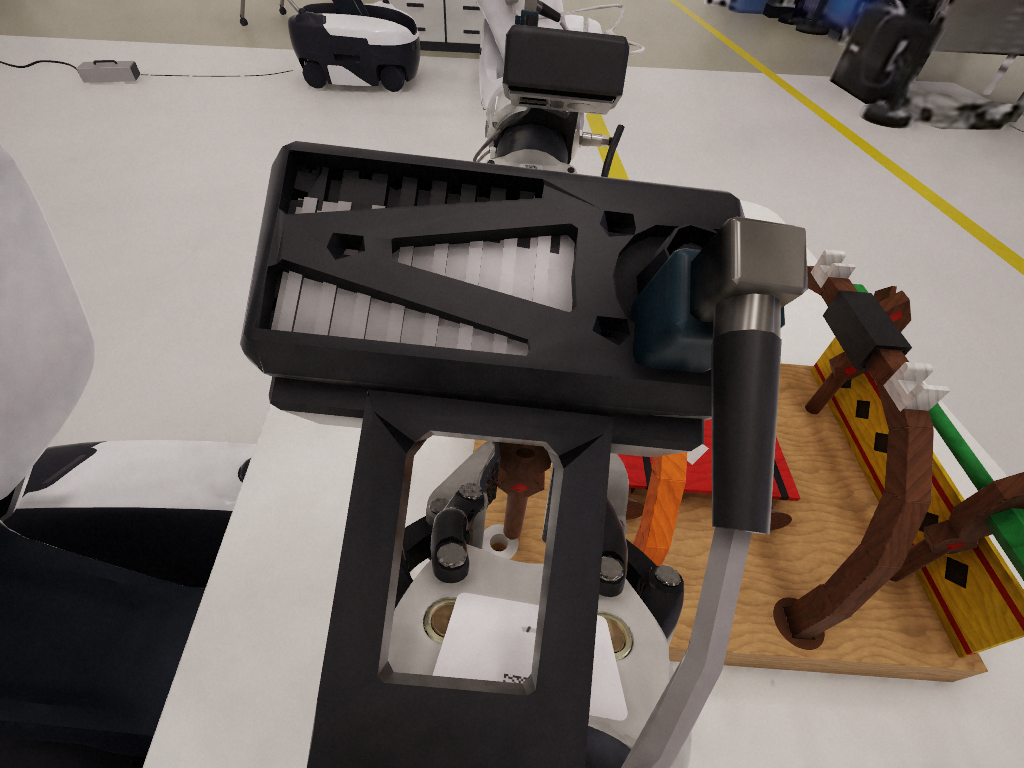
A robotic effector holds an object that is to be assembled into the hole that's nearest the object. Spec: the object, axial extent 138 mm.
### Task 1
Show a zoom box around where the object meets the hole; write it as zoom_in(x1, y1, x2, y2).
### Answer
zoom_in(450, 460, 550, 560)
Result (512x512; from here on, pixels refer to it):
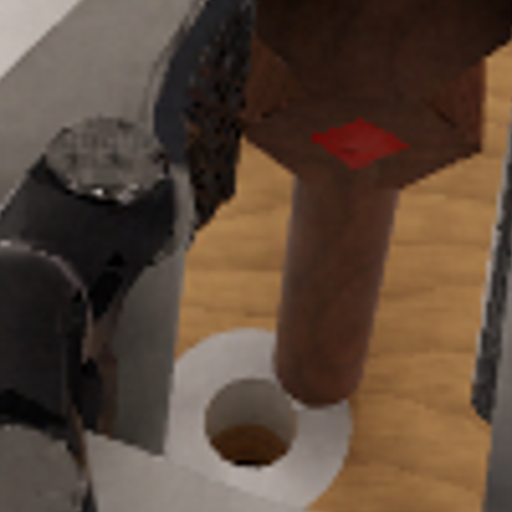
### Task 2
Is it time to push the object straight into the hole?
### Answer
No. Tilt the object's top 5.1 degrees away from the camera, pivoting on its lower end. Move the object 7 mm left and 5 mm towards the camera. Then guide it straight in.
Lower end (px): (317, 373)
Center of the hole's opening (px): (251, 422)
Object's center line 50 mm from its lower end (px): (344, 198)
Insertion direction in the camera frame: [-0.06, 0.68, 0.74]
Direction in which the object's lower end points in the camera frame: [-0.06, 0.61, 0.79]
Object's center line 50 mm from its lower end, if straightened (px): (346, 159)
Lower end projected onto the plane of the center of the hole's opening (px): (314, 394)
